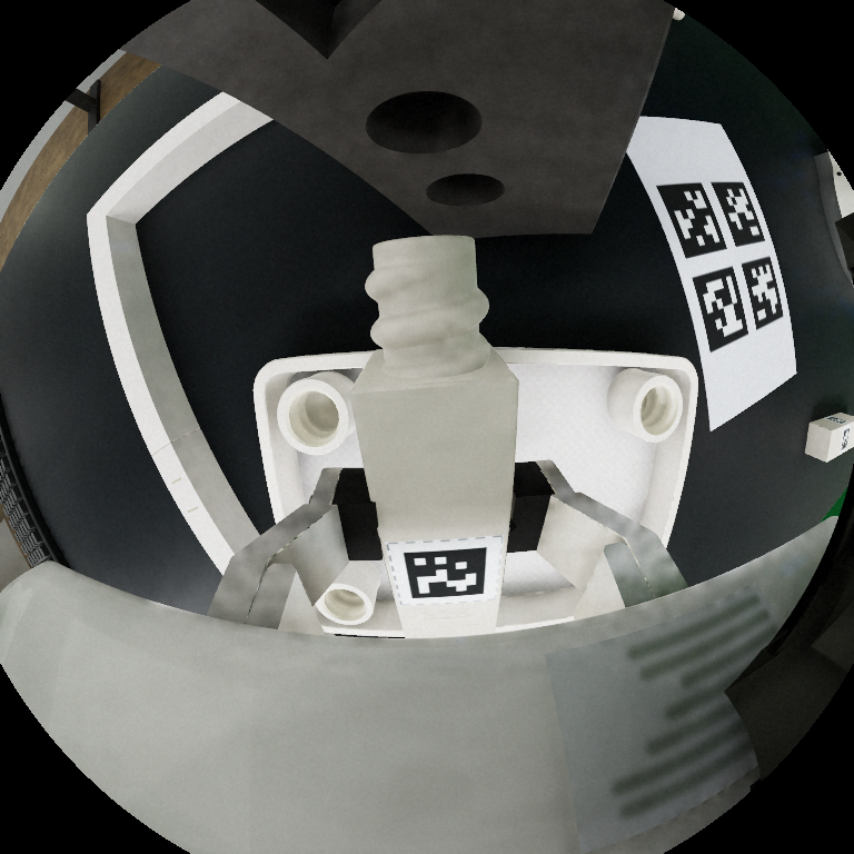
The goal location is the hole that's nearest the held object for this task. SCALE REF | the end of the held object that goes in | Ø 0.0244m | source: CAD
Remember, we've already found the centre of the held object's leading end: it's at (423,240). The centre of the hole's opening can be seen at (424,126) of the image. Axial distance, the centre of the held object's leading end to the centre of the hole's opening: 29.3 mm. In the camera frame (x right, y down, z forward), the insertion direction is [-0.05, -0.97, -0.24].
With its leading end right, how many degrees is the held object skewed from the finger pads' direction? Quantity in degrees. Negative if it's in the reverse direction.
-0.7
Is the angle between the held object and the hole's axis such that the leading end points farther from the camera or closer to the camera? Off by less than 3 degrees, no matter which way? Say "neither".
closer
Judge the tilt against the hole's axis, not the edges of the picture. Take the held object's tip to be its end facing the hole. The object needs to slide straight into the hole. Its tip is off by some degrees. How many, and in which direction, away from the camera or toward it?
13.0 degrees, toward the camera.
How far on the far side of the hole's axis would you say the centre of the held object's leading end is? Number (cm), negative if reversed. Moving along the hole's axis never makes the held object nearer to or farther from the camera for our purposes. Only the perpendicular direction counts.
-0.05
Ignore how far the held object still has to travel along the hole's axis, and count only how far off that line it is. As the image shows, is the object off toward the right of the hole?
No
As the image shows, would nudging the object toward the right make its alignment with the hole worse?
No
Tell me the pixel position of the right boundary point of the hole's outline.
(481,125)
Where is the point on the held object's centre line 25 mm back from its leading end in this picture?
(432,359)
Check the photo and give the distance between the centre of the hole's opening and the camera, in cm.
8.3 cm
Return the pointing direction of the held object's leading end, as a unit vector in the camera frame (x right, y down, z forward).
[-0.07, -0.89, -0.45]
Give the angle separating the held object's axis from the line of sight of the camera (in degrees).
85.1
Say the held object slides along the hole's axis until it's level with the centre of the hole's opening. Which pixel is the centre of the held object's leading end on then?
(416,125)
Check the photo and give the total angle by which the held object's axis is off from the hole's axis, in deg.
13.0
